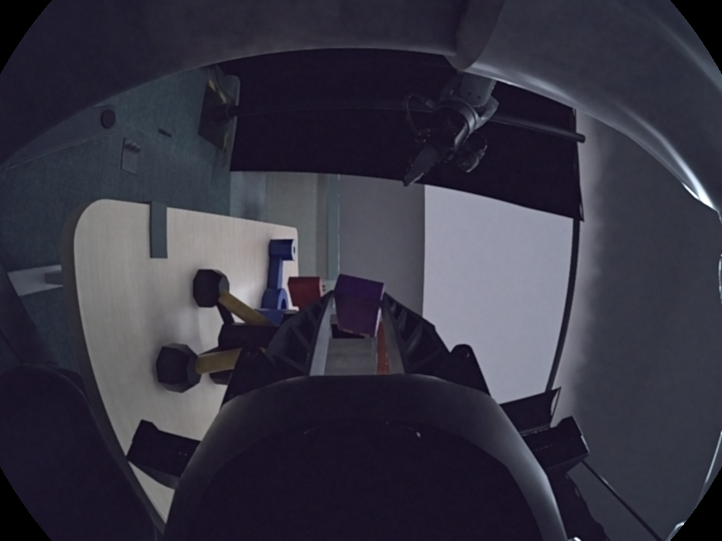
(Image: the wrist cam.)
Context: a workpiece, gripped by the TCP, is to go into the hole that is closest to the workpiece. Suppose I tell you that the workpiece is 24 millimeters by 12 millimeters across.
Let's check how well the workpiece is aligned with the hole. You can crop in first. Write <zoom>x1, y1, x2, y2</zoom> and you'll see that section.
<zoom>280, 230, 460, 410</zoom>
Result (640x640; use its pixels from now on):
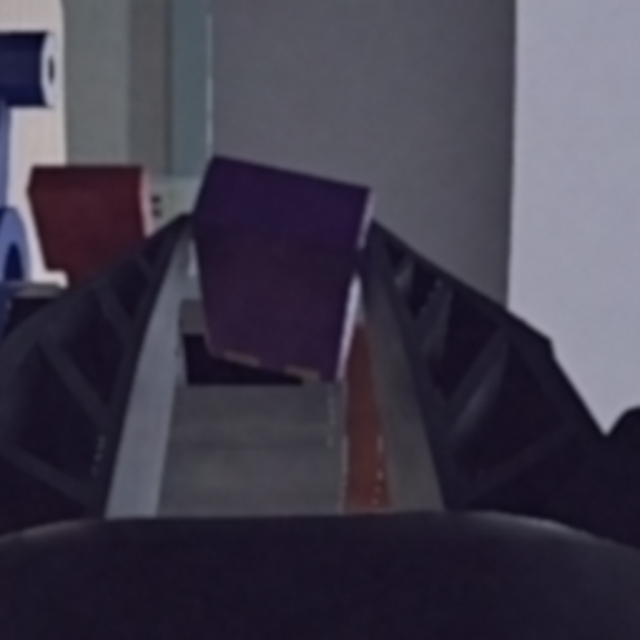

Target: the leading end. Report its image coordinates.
[280, 342]

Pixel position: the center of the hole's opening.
[240, 359]

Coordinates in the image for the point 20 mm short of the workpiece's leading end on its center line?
[280, 293]

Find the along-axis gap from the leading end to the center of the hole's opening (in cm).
2.21

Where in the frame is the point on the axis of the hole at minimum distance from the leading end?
[238, 292]

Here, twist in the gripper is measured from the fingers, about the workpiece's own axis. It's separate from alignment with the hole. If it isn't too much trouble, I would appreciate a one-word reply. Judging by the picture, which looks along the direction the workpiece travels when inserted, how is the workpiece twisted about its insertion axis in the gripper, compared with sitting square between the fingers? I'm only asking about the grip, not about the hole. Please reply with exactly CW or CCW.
CW

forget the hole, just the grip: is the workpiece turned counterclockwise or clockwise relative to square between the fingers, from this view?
clockwise

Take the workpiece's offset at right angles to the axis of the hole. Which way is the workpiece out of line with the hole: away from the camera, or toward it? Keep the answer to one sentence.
It is out of line toward the camera.

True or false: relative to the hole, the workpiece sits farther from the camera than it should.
False

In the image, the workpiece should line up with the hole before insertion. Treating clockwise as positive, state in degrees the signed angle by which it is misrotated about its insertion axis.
+15°

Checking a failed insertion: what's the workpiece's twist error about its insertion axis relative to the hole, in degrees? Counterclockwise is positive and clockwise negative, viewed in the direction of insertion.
-15°

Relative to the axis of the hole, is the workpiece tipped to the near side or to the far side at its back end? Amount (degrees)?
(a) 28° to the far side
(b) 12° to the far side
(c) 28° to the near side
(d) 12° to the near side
d

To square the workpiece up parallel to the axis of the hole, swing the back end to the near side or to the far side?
Far side
